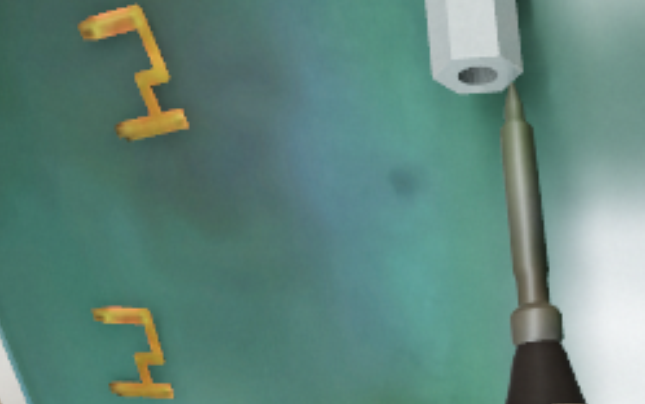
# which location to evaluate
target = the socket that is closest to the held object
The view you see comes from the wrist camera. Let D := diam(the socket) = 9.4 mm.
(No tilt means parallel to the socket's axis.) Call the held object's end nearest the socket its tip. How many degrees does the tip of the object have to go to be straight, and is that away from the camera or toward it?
4.5°, toward the camera
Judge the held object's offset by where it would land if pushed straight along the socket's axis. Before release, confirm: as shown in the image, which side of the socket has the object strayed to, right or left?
Right
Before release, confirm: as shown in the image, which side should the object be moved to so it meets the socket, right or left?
Left
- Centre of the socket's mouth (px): (477, 75)
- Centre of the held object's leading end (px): (511, 83)
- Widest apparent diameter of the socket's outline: 40 px
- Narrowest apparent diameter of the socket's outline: 19 px
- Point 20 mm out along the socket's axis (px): (485, 157)
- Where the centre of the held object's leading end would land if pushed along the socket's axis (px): (510, 73)
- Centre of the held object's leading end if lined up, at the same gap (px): (478, 86)
